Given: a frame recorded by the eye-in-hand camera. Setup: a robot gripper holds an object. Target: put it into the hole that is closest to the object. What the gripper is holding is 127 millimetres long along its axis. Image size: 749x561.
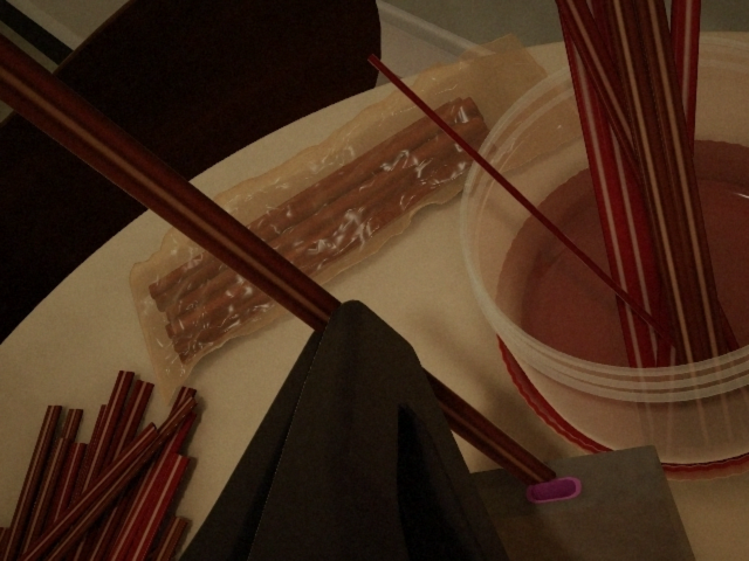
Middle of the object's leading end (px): [540, 478]
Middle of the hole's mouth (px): [553, 490]
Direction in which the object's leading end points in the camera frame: [0.58, 0.49, 0.65]
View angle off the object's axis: 33 degrees
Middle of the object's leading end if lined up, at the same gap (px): [551, 486]
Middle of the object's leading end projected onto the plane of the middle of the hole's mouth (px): [542, 481]
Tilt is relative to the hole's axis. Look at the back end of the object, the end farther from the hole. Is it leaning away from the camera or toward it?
Toward it
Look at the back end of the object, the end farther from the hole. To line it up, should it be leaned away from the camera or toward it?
Away
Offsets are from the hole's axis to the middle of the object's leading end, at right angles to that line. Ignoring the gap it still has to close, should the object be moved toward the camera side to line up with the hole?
Yes
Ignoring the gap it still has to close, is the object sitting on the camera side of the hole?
No
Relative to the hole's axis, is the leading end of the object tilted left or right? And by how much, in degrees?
14 degrees right
